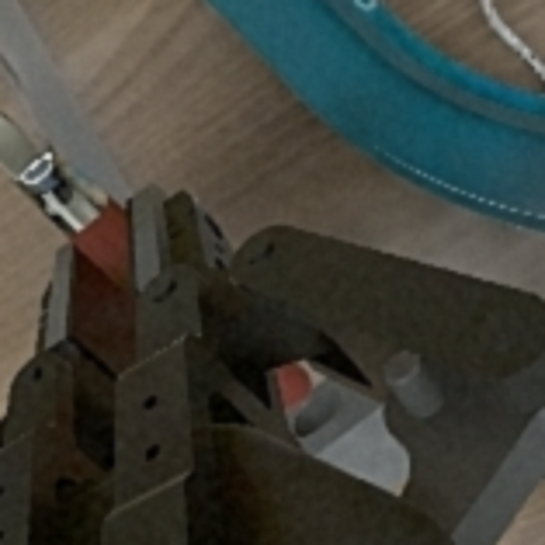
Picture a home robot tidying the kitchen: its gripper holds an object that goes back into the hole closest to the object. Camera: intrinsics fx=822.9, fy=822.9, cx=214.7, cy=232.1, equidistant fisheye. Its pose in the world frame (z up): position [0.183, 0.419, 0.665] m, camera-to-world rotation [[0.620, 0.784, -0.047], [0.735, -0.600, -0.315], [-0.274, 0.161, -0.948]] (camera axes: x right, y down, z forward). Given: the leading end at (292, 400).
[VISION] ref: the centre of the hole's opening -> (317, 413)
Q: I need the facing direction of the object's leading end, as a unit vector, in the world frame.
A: [0.75, -0.13, -0.65]
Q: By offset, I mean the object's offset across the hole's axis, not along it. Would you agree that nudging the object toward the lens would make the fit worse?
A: Yes
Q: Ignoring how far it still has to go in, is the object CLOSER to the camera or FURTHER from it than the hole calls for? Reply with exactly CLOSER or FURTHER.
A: CLOSER
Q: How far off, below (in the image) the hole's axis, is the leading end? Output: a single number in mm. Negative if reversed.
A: 1.1
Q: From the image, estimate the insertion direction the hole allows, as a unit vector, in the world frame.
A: [0.84, 0.00, -0.55]
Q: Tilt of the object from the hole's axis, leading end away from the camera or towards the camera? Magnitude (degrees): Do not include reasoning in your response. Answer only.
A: away, 10.3 deg
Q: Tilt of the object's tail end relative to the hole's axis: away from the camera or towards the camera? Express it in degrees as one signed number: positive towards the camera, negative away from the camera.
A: 10.3
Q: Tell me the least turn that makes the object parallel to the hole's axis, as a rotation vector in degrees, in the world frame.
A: [4, -8, 6]
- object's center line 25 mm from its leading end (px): (245, 358)
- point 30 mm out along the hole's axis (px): (251, 365)
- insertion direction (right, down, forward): [0.67, 0.57, 0.48]
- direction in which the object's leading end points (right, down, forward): [0.55, 0.56, 0.62]
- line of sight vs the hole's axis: 47.9 deg
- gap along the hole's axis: 19.2 mm
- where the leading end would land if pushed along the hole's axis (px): (334, 430)
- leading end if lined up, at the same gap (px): (276, 383)
